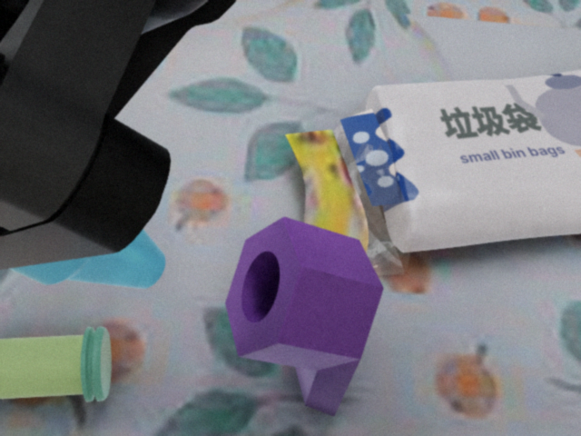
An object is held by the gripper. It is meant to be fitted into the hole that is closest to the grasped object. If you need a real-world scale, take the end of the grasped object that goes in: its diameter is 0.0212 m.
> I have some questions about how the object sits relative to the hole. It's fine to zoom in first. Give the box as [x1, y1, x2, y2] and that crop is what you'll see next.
[60, 140, 310, 390]
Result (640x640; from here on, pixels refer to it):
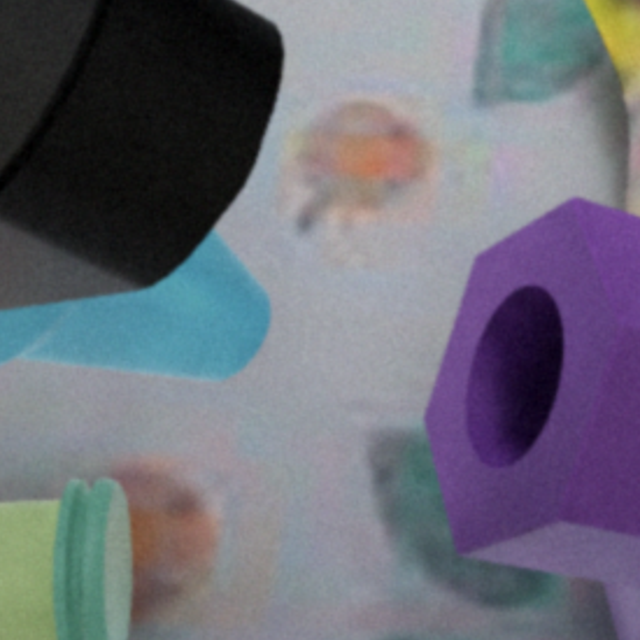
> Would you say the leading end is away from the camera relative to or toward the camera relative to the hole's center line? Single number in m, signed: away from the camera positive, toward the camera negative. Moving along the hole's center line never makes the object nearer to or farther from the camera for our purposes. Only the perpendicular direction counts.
-0.002
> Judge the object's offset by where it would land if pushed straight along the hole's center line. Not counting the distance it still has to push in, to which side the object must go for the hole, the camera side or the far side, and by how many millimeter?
To the far side, 2 mm.
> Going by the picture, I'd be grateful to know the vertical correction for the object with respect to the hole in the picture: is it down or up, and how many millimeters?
Up, 3 mm
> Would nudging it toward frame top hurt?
No
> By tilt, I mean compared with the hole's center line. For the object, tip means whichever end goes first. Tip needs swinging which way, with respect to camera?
Toward the camera.
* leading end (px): (241, 336)
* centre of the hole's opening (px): (512, 375)
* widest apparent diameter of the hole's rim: 187 px
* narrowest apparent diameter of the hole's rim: 89 px
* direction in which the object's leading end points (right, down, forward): [0.67, 0.47, 0.58]
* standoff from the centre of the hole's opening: 0.035 m
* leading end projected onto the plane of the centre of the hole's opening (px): (515, 400)
